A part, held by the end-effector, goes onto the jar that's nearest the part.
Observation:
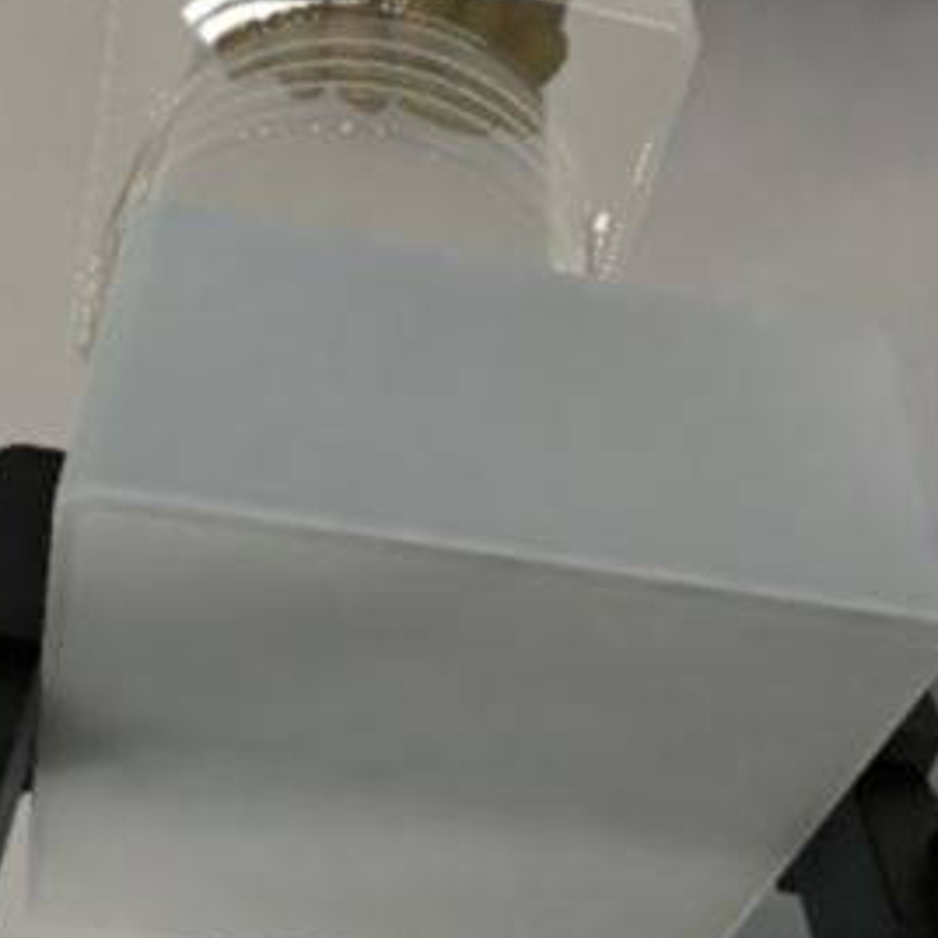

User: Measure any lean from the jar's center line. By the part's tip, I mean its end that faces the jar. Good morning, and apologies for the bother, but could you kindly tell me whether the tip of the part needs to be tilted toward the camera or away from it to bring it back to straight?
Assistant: Away
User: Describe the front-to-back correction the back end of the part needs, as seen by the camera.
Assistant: Leaning toward the camera
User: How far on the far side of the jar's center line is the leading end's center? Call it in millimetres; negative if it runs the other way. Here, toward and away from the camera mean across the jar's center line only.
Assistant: 2.5
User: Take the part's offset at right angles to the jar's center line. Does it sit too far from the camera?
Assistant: Yes.
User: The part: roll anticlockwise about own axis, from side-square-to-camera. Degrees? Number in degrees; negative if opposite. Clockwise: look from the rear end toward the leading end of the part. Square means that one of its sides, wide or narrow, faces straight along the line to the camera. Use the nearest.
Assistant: -11.3
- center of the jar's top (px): (344, 341)
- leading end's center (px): (450, 508)
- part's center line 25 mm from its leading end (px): (440, 784)
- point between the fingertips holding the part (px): (437, 634)
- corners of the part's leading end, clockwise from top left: (132, 189), (910, 333), (671, 729), (80, 649)
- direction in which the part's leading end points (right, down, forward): [0.00, -0.69, 0.72]
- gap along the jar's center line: 18.8 mm
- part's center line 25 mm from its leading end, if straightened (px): (437, 744)
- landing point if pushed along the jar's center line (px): (457, 374)
